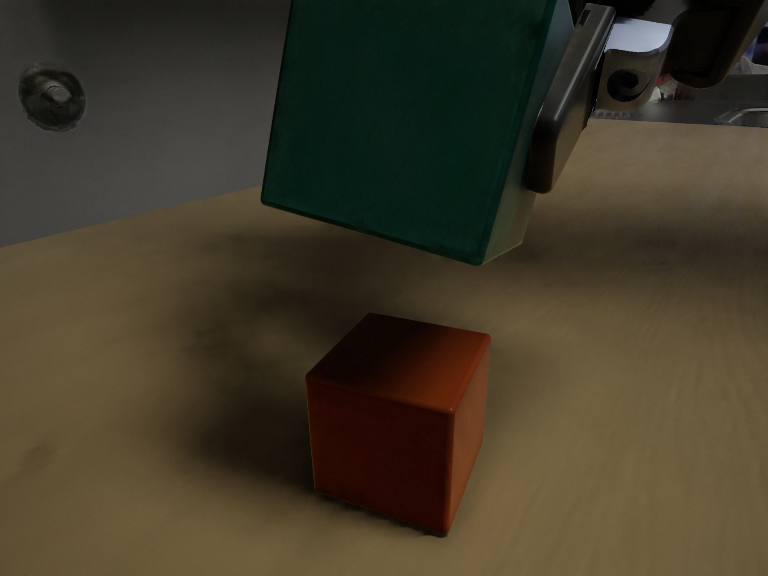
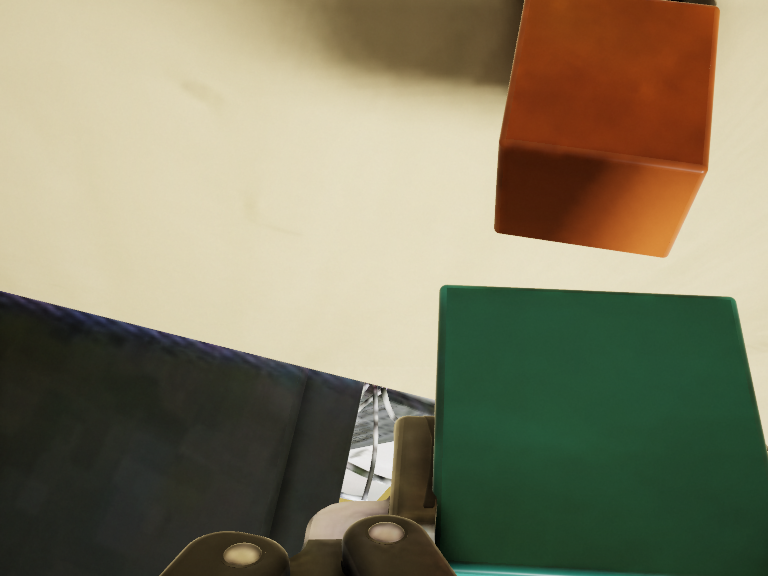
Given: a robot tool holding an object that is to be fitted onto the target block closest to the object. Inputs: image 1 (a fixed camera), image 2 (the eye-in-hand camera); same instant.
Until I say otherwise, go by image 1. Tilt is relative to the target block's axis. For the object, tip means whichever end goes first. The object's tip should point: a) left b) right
b
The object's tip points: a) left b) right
a
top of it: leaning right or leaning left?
right
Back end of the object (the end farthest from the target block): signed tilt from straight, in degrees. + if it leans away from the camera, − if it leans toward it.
9°
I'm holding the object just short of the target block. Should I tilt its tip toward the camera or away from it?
Away from the camera.
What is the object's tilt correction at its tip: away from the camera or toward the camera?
The tip needs 9° away from the camera.
